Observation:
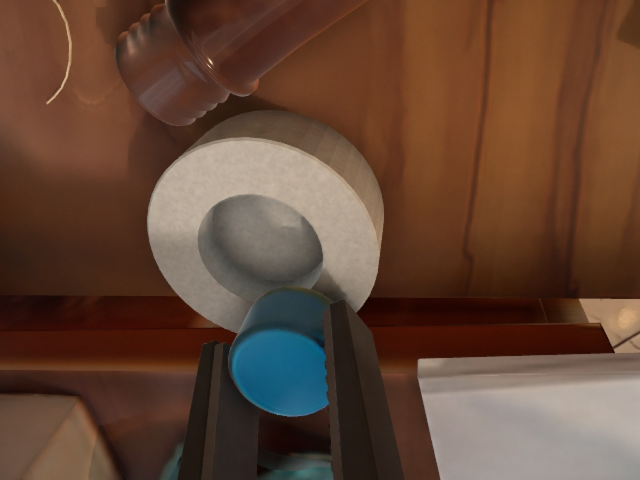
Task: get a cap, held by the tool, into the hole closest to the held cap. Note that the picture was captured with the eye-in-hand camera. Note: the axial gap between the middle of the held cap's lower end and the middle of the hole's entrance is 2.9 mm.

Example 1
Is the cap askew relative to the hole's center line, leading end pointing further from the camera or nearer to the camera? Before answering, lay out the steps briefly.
If it were straight, the cap would be seen about 43° from end-on
It's seen about 37° from end-on
Its tail end leans 43 - 37 = 6° nearer to the camera, so its leading end points further from the camera
Final answer: Further
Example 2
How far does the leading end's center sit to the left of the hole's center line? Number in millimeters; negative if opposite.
-19.3
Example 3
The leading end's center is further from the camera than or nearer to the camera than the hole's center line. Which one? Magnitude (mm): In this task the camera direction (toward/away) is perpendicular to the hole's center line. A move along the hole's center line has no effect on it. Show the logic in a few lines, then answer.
Leading end at (297, 330), hole at (259, 252)
Gap along the axis ≈ 2.9 mm
Pushed straight in, it lands at (299, 324)
Its miss has a component of 52.0 px further from the camera
Scale that way ≈ 2.54 px/mm
Offset = 52.0 / 2.54 = 20.5 mm
Final answer: Further, 20.5 mm
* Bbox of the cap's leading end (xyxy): [247, 285, 349, 371]
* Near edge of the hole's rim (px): (277, 199)
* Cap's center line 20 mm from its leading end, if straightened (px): (282, 378)
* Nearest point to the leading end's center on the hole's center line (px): (256, 258)
